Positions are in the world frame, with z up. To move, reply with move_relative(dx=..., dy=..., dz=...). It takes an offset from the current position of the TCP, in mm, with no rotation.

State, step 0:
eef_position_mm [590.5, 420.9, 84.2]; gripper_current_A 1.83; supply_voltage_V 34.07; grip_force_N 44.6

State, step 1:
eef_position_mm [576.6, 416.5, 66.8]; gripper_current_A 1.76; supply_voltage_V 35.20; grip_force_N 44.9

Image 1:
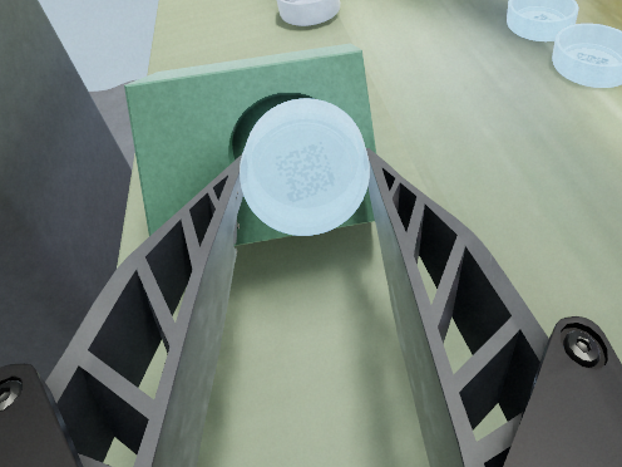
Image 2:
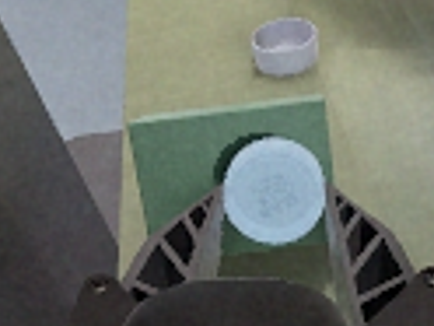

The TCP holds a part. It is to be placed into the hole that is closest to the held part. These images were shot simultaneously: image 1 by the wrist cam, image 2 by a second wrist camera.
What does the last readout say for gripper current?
1.76 A

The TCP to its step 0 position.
move_relative(dx=13.9, dy=4.4, dz=17.4)
